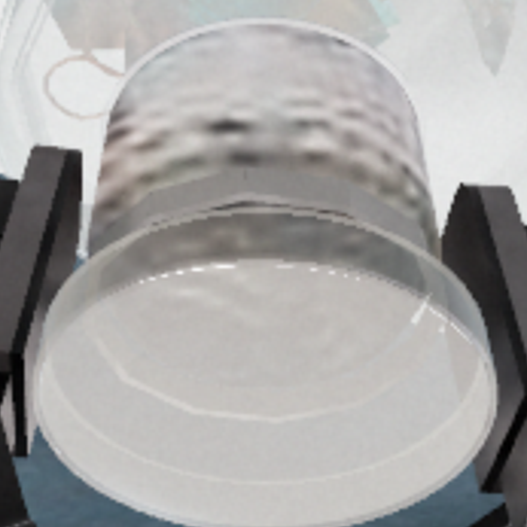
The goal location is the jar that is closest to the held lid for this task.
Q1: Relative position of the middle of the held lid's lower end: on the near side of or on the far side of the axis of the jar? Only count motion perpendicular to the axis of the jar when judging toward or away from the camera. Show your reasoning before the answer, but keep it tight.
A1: Leading end at (263, 363), jar at (263, 320)
Gap along the axis ≈ 10.2 mm
Pushed straight on, it lands at (263, 300)
Its miss has a component of 19.2 px to the near side
Scale that way ≈ 4.43 px/mm
Offset = 19.2 / 4.43 = 4.3 mm
Answer: Near side
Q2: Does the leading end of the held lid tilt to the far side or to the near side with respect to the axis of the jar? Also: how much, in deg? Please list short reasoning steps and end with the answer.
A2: Leading end at (263, 363)
10 mm back along its center line: (263, 432)
If it were straight, that would be at (263, 433)
The difference has a component of 1.1 px to the near side
At about 4.46 px/mm, that's 1.1 / 4.46 = 0.2 mm
Its tail end leans asin(0.2 / 10) = 1° that way, so its leading end points to the far side
Answer: 1° to the far side
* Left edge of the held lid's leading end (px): (43, 362)
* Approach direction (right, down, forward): [0.02, -0.61, 0.79]
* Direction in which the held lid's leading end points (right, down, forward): [0.02, -0.59, 0.81]
